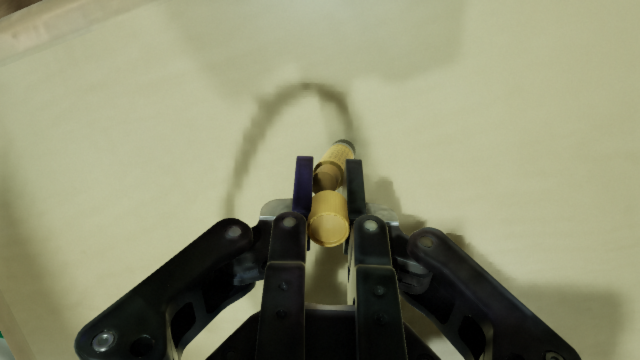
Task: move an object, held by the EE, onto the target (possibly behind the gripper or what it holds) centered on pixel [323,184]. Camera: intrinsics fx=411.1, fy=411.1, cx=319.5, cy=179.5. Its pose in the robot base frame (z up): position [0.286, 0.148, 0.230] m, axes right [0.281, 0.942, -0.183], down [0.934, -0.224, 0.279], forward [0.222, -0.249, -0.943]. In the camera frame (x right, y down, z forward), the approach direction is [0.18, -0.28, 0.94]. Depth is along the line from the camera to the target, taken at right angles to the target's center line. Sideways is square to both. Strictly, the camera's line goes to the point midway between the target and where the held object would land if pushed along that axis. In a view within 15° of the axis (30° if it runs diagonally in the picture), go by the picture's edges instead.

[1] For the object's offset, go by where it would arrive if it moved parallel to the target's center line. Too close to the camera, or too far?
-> Too far.

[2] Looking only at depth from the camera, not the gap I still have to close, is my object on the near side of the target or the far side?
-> It's on the far side.

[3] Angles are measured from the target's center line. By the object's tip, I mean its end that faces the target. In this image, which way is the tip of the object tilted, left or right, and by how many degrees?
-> Left, 14 degrees

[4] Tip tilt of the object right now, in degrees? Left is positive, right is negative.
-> +14°

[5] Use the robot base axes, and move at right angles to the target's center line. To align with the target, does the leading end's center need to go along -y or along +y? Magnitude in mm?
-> -y, 3.7 mm

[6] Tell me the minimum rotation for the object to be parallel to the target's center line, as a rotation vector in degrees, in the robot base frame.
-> [5, -16, 0]

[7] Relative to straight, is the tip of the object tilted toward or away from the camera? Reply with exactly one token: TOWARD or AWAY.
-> TOWARD

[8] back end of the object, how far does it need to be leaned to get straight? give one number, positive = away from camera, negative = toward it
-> -8°

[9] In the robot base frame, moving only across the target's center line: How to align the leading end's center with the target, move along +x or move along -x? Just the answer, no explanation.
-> -x

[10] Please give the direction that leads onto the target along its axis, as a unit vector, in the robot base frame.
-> [0.00, 0.00, -1.00]

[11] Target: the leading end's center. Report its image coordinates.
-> (328, 206)

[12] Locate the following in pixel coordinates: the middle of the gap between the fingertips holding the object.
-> (328, 175)

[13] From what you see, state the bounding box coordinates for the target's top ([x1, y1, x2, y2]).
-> [309, 171, 336, 197]

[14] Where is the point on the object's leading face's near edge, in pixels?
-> (337, 191)

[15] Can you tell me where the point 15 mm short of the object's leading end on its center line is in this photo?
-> (328, 230)

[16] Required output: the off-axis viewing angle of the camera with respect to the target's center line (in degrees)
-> 20°

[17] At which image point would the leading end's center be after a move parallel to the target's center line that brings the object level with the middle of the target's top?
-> (334, 193)

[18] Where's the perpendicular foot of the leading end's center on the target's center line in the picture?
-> (315, 196)
